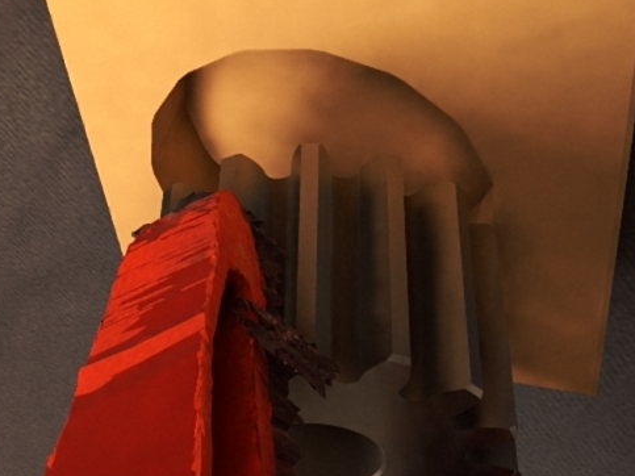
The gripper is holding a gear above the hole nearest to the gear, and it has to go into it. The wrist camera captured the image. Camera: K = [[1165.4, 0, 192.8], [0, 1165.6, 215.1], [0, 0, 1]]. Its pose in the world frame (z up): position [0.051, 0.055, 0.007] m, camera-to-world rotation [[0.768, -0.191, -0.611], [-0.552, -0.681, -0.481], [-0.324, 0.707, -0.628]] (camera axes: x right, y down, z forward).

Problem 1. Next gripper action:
Swing the gear's rear end 14 degrees to the left, pivoting on its leading end. Shift the gear 3 mm to the left. Then push it straight in.
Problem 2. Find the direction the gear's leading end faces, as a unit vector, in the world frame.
[-0.18, 0.17, -0.97]
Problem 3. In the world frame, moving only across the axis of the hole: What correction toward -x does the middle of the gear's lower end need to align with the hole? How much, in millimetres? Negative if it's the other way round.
2
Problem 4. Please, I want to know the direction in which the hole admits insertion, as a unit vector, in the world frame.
[0.00, 0.00, -1.00]
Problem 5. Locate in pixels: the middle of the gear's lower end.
[314, 264]
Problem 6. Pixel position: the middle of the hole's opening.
[315, 188]
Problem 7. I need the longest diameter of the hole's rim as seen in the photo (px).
352
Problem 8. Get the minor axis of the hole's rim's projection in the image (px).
240
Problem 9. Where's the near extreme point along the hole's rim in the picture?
[359, 60]
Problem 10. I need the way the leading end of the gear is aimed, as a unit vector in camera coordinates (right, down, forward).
[0.08, -0.77, 0.63]
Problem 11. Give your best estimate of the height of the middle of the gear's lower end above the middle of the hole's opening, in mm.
11
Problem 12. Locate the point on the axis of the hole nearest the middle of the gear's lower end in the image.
[290, 254]
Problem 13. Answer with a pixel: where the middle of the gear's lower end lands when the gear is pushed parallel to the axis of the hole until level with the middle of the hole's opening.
[338, 197]
